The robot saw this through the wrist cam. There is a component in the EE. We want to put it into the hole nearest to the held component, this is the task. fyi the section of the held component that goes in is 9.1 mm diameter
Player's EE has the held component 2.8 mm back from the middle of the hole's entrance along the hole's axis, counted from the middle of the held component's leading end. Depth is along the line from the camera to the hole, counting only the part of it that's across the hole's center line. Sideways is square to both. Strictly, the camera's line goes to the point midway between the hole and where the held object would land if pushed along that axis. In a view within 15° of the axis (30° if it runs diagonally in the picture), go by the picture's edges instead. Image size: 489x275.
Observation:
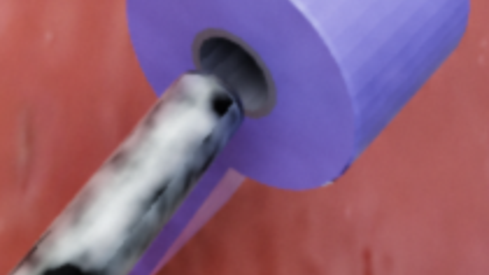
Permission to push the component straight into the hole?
Not yet. Swing the component's back end 7° up in the image, pivoting on its leading end. Move the component 0.0015 m towards the camera. Then slide it straight in.
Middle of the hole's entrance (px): (233, 74)
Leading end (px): (215, 94)
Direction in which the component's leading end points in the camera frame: [0.51, -0.59, 0.62]
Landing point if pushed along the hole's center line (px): (229, 81)
